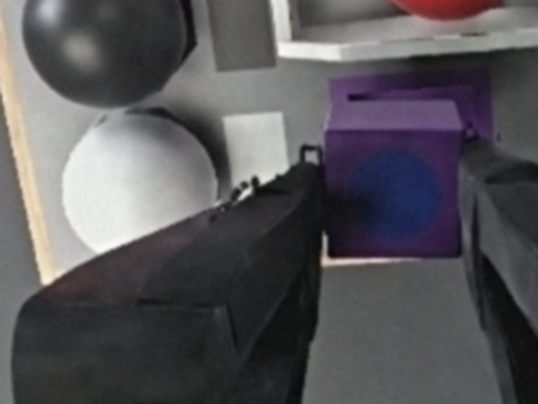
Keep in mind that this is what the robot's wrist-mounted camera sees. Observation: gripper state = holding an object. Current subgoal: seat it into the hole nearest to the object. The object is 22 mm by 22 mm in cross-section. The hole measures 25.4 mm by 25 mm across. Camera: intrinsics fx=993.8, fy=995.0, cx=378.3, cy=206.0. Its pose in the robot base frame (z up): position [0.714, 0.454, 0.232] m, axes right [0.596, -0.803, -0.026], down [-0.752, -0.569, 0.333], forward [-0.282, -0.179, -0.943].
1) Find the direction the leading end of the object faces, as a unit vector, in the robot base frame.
[-0.03, 0.00, -1.00]
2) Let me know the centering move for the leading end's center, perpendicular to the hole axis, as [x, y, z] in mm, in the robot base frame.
[-1.1, -5.9, 0.0]
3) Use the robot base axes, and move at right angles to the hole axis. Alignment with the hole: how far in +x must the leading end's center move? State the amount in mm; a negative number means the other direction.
-1.1
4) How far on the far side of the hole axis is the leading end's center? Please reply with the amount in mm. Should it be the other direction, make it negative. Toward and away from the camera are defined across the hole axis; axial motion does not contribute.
-4.4
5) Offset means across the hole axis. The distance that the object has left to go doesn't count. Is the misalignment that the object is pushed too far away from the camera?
No
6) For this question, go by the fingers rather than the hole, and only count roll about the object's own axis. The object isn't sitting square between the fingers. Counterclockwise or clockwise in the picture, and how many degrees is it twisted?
Clockwise, 2.3°
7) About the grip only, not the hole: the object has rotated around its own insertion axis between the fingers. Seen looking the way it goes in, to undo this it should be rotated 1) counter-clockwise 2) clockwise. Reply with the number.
1
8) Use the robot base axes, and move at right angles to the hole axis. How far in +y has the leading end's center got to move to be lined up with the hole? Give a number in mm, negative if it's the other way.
-5.9
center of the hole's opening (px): (414, 150)
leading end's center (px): (393, 159)
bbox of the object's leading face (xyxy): [330, 99, 454, 217]
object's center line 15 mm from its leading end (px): (393, 183)
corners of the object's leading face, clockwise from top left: (330, 100), (454, 99), (453, 216), (333, 217)
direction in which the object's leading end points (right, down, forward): [0.01, -0.31, 0.95]
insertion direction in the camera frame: [0.03, -0.33, 0.94]
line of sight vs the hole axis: 16.2°
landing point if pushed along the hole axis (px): (394, 129)
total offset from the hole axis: 6.0 mm
